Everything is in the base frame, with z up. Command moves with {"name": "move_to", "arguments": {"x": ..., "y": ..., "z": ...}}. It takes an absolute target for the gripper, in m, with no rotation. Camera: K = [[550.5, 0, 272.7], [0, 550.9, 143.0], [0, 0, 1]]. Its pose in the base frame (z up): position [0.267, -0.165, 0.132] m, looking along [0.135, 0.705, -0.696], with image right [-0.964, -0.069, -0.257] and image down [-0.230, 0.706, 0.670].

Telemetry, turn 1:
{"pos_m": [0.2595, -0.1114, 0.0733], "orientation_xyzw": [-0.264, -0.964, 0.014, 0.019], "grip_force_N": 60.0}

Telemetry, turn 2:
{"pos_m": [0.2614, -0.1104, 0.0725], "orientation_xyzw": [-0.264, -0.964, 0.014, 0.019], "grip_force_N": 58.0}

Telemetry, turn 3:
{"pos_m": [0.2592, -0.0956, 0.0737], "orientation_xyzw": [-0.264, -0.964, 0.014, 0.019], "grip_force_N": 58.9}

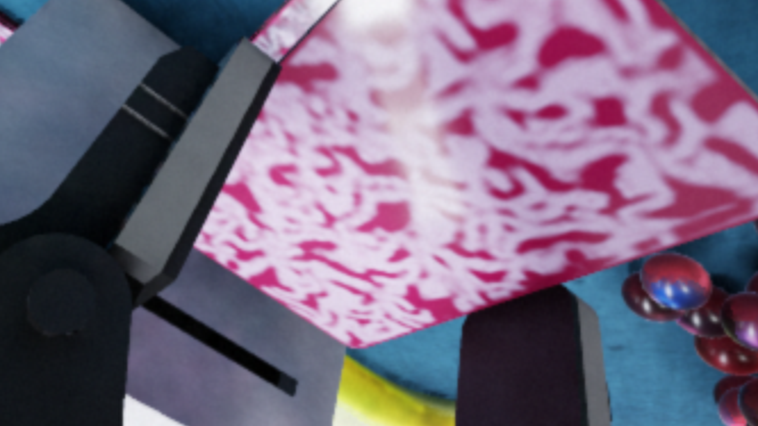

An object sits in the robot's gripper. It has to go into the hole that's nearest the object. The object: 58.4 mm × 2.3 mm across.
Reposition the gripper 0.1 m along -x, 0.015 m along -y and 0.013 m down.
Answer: {"name": "move_to", "arguments": {"x": 0.1592, "y": -0.1106, "z": 0.0607}}

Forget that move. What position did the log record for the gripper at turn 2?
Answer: [0.2614, -0.1104, 0.0725]

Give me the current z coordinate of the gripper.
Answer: 0.0737

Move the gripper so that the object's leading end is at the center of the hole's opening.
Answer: {"name": "move_to", "arguments": {"x": 0.2744, "y": -0.0796, "z": 0.0794}}
